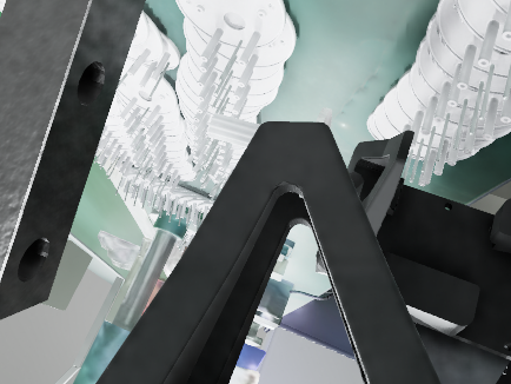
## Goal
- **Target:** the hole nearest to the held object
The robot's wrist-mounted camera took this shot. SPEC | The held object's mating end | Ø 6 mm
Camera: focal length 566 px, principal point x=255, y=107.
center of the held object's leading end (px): x=213, y=125
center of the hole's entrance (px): x=91, y=83
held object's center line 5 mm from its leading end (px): x=232, y=130
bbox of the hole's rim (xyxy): [77, 61, 104, 105]
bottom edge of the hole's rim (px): x=83, y=105
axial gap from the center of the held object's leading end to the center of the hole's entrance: 31.9 mm
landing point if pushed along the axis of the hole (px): x=98, y=85
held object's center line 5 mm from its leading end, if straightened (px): x=232, y=131

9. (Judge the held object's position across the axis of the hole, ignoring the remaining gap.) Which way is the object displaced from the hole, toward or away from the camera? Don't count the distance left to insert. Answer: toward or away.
away

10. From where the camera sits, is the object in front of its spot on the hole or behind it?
behind

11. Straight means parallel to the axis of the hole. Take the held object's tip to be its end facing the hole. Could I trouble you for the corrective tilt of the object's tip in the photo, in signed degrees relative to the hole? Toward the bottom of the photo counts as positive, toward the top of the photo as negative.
-3°

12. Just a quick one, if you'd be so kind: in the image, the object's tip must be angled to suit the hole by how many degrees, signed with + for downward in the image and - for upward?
-3°
